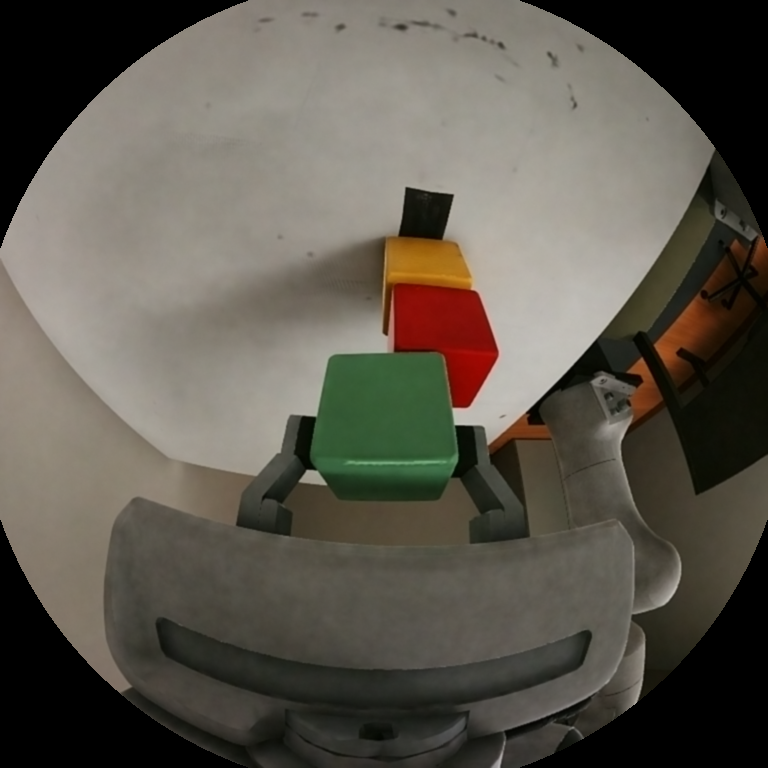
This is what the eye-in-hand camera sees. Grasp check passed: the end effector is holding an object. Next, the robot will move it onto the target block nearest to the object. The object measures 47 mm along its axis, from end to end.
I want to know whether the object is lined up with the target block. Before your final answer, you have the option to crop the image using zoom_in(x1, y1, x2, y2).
zoom_in(210, 240, 550, 580)
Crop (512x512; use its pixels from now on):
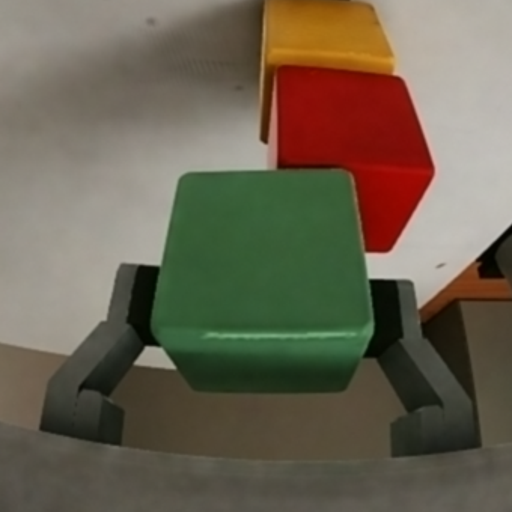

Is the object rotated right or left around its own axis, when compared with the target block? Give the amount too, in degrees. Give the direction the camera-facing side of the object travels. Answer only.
left, 6 degrees

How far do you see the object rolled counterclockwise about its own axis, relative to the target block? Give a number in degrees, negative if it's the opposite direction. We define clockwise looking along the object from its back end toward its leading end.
6

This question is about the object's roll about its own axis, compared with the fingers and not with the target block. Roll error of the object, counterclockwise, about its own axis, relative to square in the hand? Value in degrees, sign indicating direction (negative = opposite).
7

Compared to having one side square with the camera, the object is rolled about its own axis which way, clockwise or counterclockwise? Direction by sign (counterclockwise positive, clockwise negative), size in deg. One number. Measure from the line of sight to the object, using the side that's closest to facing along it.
3

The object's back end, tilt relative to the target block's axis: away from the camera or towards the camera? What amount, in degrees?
towards, 4 degrees

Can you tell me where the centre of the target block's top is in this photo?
(344, 216)

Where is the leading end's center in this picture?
(268, 222)

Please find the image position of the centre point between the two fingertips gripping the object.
(266, 278)

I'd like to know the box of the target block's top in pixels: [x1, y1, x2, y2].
[265, 161, 439, 255]

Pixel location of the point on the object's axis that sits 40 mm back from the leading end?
(265, 344)

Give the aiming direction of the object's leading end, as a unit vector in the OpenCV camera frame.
[0.02, -0.78, 0.63]

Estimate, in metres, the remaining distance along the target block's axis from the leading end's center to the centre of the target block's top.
0.0023 m

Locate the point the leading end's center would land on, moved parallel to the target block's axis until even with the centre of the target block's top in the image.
(268, 215)

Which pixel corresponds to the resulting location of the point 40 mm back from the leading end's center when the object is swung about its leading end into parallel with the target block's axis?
(267, 347)
